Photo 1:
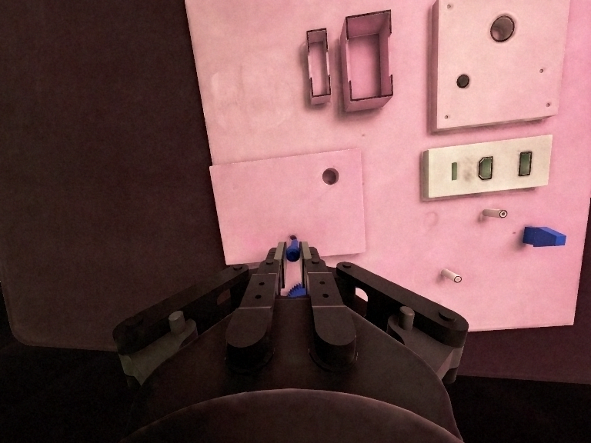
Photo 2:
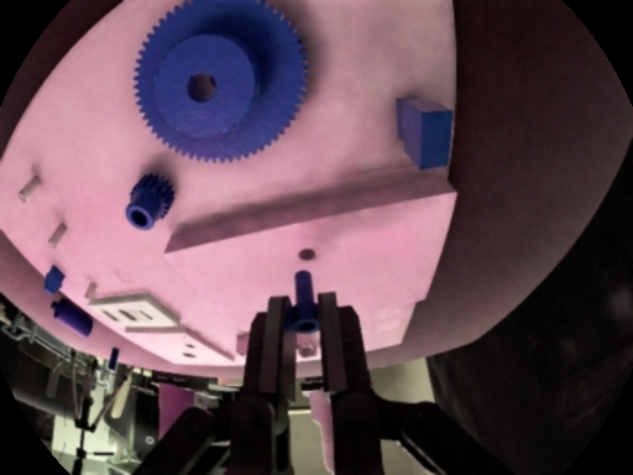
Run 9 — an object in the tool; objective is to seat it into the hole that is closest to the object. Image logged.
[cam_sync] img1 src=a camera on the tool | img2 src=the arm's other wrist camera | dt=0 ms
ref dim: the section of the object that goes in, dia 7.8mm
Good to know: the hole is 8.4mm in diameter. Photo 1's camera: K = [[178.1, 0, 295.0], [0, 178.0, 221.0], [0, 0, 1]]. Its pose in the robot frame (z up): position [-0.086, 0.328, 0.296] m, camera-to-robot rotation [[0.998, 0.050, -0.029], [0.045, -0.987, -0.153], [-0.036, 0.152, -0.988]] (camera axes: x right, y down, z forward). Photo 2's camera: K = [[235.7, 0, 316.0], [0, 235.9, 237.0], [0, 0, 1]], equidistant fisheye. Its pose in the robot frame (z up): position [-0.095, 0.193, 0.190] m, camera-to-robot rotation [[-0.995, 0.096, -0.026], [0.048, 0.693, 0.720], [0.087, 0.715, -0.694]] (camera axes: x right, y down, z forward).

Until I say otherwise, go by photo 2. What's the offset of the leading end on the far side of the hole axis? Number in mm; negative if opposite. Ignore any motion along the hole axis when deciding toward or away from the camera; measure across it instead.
0
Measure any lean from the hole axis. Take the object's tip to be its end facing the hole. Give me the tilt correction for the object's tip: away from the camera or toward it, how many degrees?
Toward the camera, 7°
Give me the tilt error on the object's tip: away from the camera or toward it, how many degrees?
Away from the camera, 7°
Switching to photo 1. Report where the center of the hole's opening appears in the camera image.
(292, 239)
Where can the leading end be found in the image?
(294, 243)
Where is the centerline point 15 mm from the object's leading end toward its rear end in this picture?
(293, 249)
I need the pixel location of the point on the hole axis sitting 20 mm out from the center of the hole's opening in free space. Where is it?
(291, 244)
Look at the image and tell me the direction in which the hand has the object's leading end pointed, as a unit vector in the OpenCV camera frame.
[0.06, -0.27, 0.96]
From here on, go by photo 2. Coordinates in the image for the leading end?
(302, 275)
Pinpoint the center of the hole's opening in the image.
(307, 254)
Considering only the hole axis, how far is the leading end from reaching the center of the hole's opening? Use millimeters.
12 mm
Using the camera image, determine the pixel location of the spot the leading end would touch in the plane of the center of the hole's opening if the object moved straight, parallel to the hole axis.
(301, 254)
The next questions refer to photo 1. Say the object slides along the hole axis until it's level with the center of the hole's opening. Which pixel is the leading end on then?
(295, 239)
